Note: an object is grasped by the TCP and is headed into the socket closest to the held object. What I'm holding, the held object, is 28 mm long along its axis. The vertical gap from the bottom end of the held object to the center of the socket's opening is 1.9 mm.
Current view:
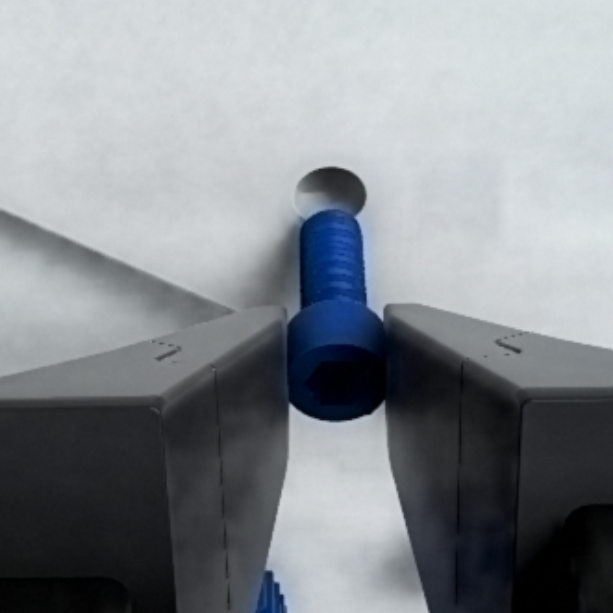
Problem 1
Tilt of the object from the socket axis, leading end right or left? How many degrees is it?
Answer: 1.1 degrees right

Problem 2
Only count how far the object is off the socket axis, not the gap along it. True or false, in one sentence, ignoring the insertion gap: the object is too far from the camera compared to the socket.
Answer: True, it is too far from the camera.

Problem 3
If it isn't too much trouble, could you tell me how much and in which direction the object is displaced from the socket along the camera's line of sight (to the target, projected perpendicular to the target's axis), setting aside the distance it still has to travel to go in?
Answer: 4.4 mm away from the camera
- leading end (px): (330, 234)
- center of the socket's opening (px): (329, 197)
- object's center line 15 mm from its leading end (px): (333, 310)
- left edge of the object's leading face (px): (298, 236)
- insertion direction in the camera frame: [0.00, -0.69, 0.72]
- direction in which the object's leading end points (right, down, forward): [0.02, -0.69, 0.72]
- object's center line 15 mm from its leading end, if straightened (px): (336, 310)
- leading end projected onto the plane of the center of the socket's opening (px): (329, 225)
